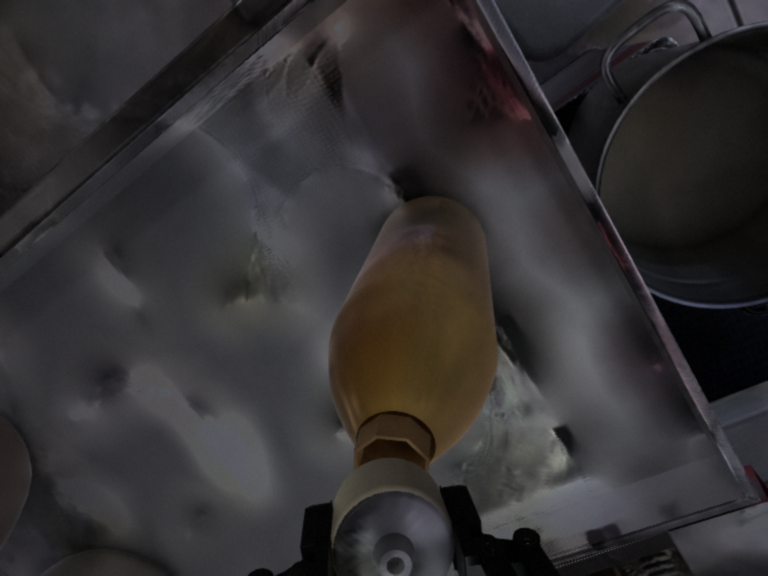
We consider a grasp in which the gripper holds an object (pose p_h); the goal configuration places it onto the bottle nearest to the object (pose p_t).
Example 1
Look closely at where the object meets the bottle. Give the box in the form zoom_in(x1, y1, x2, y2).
zoom_in(310, 336, 550, 576)
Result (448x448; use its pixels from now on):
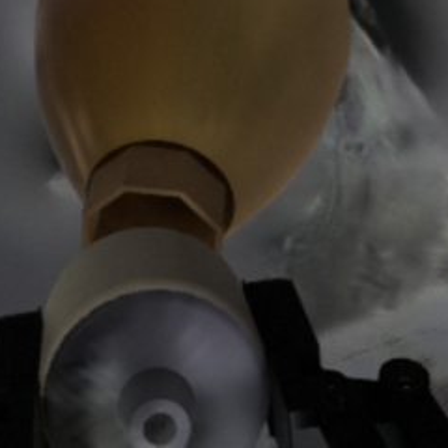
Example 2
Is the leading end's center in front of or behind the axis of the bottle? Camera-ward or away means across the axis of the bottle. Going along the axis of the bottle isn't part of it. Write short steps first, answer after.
Leading end at [146, 325], bottle at [151, 244]
Gap along the axis ≈ 26.5 mm
Pushed straight on, it lands at [162, 222]
Its miss has a component of 23.9 px toward the viewer
Scale that way ≈ 3.75 px/mm
Offset = 23.9 / 3.75 = 6.4 mm
=> in front
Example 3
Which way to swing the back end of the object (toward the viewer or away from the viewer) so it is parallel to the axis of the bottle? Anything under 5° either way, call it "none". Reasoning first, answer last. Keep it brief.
If it were straight, the object would be seen about 48° from end-on
It's seen about 26° from end-on
Its back end leans 48 - 26 = 22° toward the viewer, so its leading end points away from the viewer
=> away
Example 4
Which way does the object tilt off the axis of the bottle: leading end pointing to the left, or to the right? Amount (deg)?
left, 7°
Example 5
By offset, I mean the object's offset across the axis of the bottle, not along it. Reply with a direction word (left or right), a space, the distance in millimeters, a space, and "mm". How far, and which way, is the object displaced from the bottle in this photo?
right 1.6 mm
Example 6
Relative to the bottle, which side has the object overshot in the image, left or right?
Right
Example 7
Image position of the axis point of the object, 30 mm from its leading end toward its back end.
[158, 424]
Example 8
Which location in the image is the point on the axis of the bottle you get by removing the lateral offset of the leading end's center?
[133, 349]
